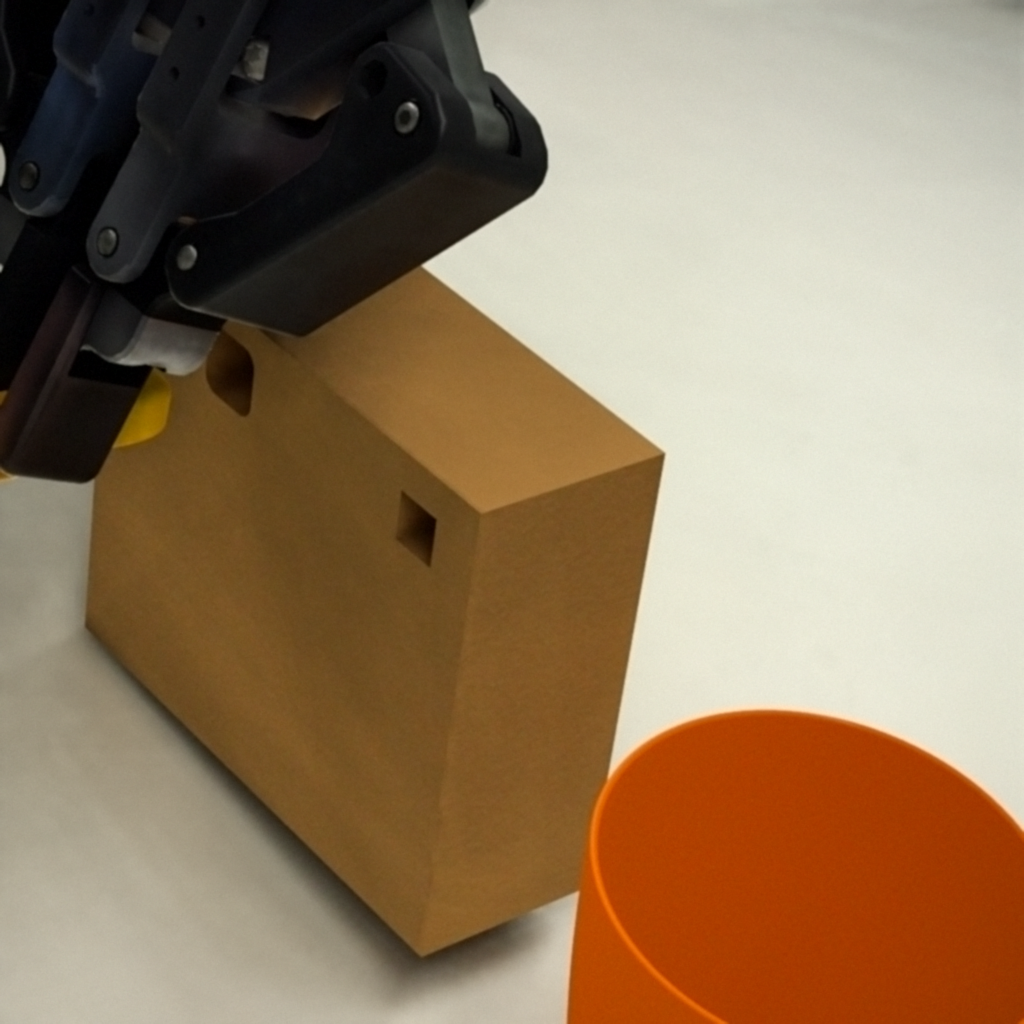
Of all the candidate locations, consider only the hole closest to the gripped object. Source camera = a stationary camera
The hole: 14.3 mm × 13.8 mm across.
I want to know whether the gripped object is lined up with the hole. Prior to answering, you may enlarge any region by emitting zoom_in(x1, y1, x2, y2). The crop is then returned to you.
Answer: zoom_in(100, 280, 290, 470)
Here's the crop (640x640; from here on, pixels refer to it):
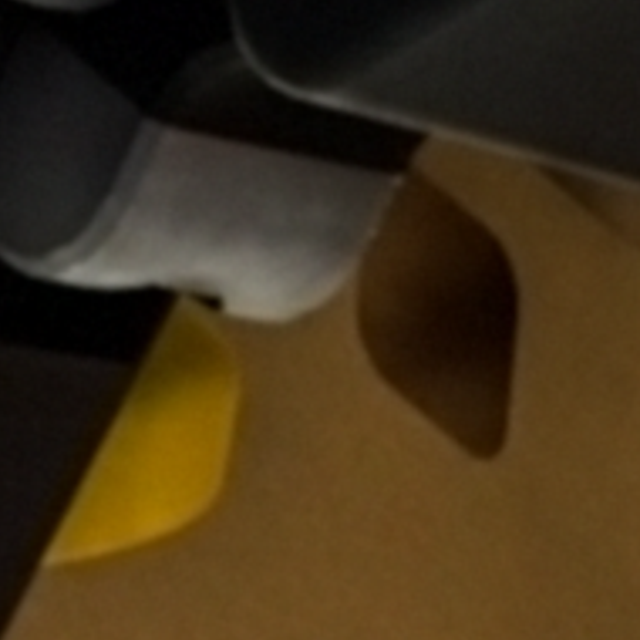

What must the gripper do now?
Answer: Twist the gripped object 6.1° counterclockwise, as seen from its rear end. Then guide it straight in.

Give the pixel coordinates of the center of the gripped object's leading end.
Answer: [189, 379]

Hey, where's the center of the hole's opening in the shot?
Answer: [436, 306]

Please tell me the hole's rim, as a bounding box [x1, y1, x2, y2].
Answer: [355, 153, 519, 458]

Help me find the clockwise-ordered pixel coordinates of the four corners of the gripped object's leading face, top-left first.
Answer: [146, 235], [262, 353], [231, 523], [117, 404]

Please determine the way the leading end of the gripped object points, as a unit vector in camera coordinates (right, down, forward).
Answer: [0.77, -0.25, 0.59]

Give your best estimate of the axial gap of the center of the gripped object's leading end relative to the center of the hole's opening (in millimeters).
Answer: 15.2 mm

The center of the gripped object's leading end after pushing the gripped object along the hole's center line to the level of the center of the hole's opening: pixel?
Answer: [434, 309]
